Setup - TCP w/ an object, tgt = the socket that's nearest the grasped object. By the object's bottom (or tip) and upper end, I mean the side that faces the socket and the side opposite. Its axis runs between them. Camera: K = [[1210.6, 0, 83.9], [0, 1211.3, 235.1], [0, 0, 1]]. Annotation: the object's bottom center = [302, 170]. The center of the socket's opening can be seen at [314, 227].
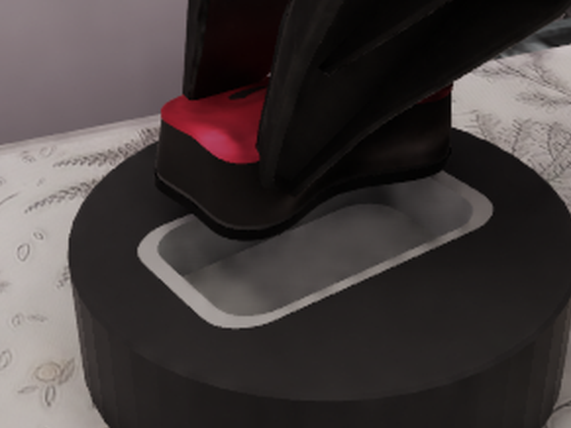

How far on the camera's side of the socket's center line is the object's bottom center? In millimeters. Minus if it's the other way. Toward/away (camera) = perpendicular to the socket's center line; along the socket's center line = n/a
-13.7

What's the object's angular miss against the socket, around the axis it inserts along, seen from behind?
3 degrees counterclockwise

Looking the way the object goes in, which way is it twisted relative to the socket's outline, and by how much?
Counterclockwise, 3°

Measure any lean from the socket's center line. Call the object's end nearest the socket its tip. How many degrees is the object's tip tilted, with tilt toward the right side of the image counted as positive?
-5°

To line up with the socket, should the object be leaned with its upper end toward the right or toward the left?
Its upper end should be leaned toward the left.

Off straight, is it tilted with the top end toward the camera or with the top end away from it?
Top away

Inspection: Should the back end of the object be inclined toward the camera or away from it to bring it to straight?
The back end should be inclined 2° toward the camera.
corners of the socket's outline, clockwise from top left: [142, 240], [377, 144], [490, 214], [238, 328]
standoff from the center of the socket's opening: 8.6 mm
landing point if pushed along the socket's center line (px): [302, 197]
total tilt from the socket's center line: 5°
